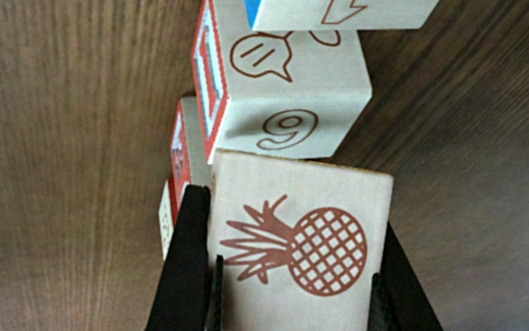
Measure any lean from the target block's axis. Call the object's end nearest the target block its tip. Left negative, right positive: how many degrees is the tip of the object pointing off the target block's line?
20°

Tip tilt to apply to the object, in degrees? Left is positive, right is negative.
+20°

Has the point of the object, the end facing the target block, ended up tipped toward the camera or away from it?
Toward the camera

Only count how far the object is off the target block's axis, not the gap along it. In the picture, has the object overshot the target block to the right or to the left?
It has overshot to the right.

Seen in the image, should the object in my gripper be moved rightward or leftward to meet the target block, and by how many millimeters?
Leftward, 1 mm

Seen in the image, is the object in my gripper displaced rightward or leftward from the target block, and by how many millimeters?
Rightward, 1 mm

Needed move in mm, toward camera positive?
-12 mm

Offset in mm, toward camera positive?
12 mm
